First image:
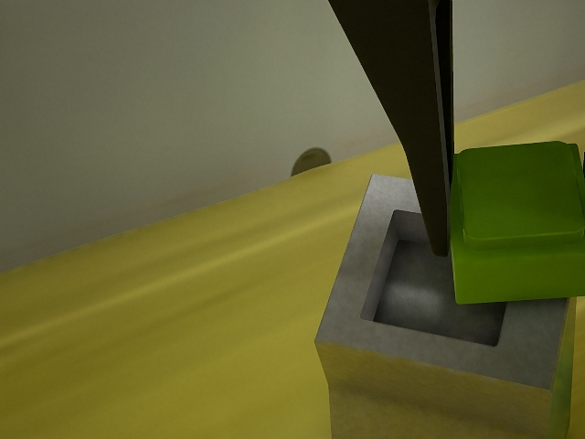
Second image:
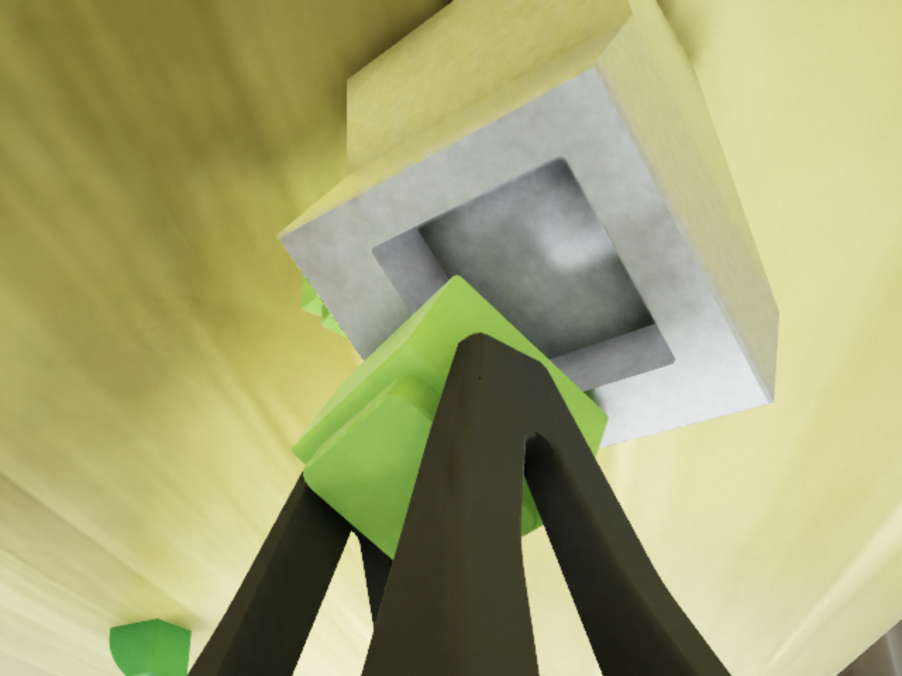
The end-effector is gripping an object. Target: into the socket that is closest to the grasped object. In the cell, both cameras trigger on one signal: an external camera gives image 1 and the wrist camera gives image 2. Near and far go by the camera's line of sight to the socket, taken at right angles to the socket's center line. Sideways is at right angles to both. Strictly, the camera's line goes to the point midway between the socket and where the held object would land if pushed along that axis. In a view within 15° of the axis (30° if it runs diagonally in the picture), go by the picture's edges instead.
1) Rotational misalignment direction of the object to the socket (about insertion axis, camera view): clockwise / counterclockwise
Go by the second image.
counterclockwise
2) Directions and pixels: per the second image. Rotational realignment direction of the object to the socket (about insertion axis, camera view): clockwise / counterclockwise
clockwise
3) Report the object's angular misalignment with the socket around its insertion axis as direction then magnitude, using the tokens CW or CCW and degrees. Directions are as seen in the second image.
CCW 17.2
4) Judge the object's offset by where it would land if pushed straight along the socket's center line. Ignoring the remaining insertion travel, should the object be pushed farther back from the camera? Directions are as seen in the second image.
No.
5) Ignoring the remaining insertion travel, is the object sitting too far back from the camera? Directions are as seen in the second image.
Yes.
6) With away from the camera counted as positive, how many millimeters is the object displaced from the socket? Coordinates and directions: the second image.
19.6 mm
